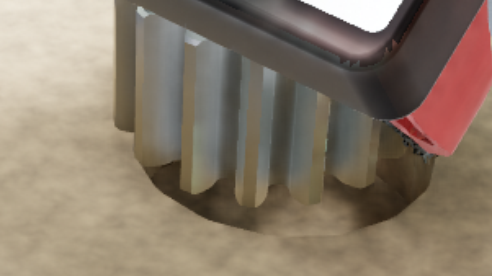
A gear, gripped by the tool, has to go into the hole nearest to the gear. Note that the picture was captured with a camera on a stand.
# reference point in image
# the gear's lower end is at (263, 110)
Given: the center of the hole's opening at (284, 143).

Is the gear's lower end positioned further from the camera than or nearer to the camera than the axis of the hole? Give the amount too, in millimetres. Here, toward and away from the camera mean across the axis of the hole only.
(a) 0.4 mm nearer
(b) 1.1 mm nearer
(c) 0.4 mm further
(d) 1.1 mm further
d
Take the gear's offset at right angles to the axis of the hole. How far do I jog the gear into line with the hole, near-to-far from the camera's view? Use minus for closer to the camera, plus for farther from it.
-1.1 mm
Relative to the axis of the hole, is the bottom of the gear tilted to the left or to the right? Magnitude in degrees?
1° right
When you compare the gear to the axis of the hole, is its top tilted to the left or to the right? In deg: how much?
1° left
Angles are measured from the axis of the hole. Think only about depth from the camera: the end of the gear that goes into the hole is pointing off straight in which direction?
Away from the camera
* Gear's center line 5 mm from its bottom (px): (265, 82)
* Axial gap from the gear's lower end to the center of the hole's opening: 4.4 mm
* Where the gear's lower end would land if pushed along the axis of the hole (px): (261, 136)
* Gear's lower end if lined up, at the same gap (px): (287, 117)
